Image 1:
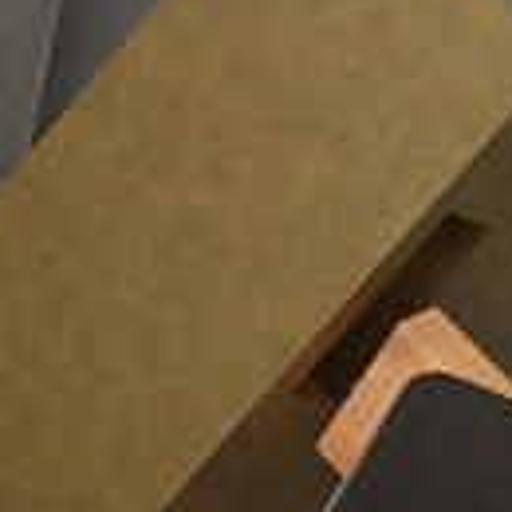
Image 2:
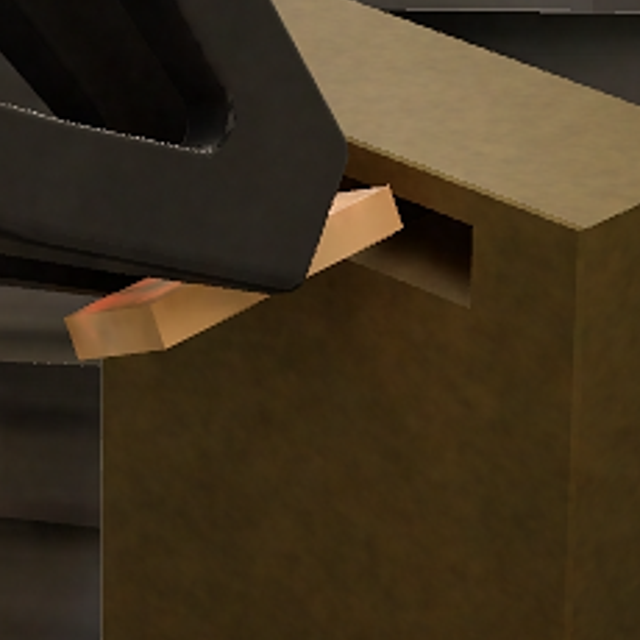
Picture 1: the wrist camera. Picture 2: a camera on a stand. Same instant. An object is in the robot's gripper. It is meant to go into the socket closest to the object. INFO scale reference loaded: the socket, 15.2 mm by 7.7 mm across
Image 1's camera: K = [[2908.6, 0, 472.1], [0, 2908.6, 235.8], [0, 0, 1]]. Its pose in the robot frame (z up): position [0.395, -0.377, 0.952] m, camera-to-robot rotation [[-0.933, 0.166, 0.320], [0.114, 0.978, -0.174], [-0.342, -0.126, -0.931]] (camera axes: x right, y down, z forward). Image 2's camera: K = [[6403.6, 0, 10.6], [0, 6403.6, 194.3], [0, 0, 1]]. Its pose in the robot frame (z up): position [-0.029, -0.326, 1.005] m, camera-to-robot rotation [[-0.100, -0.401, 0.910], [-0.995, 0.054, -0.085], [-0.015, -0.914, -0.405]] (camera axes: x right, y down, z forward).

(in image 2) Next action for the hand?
Tilt the object's back end 2° toward the top of the picture and 3° nearer to the camera, pivoting on its leading end. Roll it 24° clockwise, as seen from its back end. Shift the object 3.9 mm toward the bottom of the picture. Then guide it straight in.
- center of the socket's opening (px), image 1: x=391, y=310
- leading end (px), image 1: x=375, y=377
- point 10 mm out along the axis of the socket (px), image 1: x=499, y=417
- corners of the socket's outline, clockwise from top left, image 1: x=450, y=211, x=491, y=229, x=335, y=404, x=289, y=394
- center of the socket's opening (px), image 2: x=404, y=240
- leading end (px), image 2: x=351, y=213
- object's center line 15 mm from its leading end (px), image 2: x=228, y=276
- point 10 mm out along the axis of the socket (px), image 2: x=323, y=276
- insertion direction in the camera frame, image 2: [0.71, -0.29, 0.64]
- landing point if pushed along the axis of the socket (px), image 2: x=375, y=203
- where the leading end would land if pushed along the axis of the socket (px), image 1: x=343, y=345
